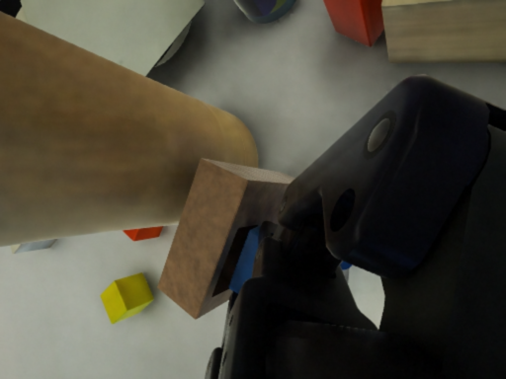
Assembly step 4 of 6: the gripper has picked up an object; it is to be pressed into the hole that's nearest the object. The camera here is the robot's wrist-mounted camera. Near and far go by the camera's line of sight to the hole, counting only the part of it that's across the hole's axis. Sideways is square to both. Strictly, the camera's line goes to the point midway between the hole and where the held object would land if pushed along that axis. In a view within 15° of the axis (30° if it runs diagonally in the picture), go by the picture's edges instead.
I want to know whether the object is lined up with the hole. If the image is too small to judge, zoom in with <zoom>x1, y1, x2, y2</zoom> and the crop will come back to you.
<zoom>170, 190, 320, 340</zoom>
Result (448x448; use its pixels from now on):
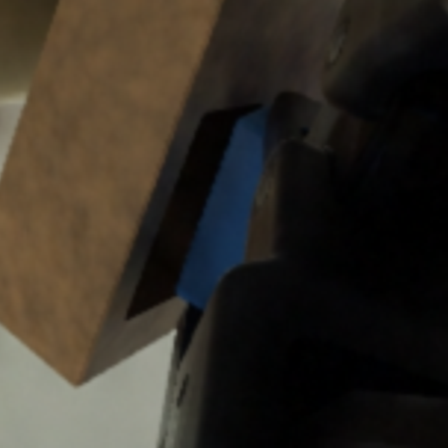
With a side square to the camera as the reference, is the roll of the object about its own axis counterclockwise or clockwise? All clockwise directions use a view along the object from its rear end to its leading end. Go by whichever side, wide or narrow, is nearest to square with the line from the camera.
Counterclockwise
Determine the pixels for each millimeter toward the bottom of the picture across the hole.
6.3
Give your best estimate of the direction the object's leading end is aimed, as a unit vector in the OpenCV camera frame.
[-0.83, -0.41, 0.38]
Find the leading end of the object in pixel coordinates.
(226, 192)
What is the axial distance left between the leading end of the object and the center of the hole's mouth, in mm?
2.3
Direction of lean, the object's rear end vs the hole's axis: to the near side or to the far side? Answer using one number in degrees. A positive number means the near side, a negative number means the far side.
-4
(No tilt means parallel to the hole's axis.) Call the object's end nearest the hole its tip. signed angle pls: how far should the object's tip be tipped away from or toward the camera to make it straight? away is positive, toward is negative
+4°
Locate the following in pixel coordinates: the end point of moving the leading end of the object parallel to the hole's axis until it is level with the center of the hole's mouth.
(215, 185)
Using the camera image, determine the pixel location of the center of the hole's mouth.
(197, 207)
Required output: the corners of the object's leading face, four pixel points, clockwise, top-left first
(235, 116), (281, 95), (218, 256), (168, 294)
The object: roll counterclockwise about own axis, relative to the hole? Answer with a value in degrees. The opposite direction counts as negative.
5
